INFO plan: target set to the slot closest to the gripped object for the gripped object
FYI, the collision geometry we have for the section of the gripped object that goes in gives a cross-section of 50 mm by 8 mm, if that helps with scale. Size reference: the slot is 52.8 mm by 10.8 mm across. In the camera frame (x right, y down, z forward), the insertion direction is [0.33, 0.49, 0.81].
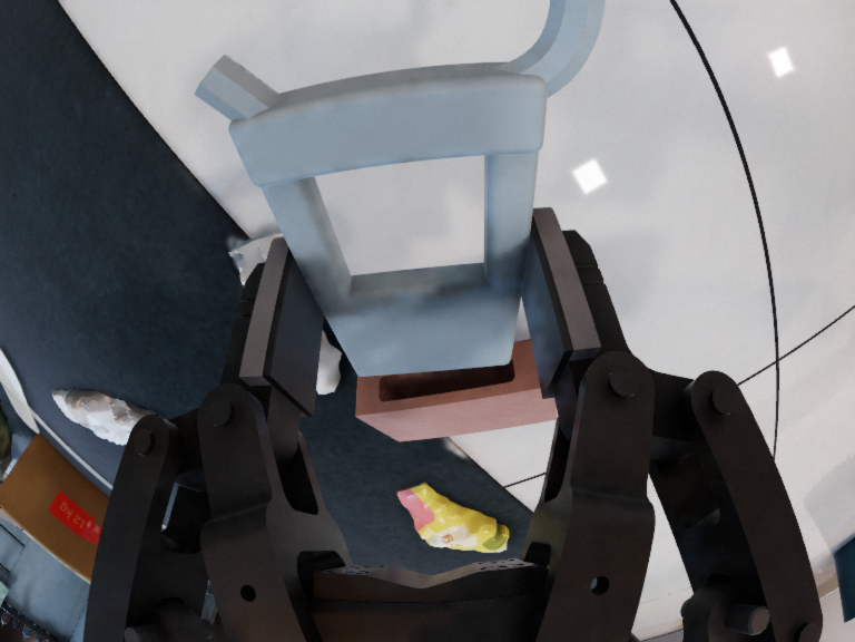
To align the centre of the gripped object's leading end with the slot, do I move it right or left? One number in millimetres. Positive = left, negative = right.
+2

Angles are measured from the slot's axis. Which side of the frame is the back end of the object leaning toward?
Right

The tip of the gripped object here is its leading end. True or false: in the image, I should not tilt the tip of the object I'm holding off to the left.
True

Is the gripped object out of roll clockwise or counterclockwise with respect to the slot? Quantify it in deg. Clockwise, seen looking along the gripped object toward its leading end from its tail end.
Counterclockwise, 1.2 degrees

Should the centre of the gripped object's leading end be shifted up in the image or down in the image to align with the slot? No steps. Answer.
Up

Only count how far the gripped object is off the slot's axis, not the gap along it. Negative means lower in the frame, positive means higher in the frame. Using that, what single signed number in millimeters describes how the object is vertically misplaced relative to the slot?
-2 mm
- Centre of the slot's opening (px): (443, 379)
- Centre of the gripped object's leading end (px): (432, 362)
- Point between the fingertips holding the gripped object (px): (414, 257)
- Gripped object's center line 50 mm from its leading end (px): (412, 253)
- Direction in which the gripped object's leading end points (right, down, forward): [0.10, 0.56, 0.82]
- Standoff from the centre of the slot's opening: 19 mm
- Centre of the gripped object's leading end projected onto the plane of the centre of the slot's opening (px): (449, 383)
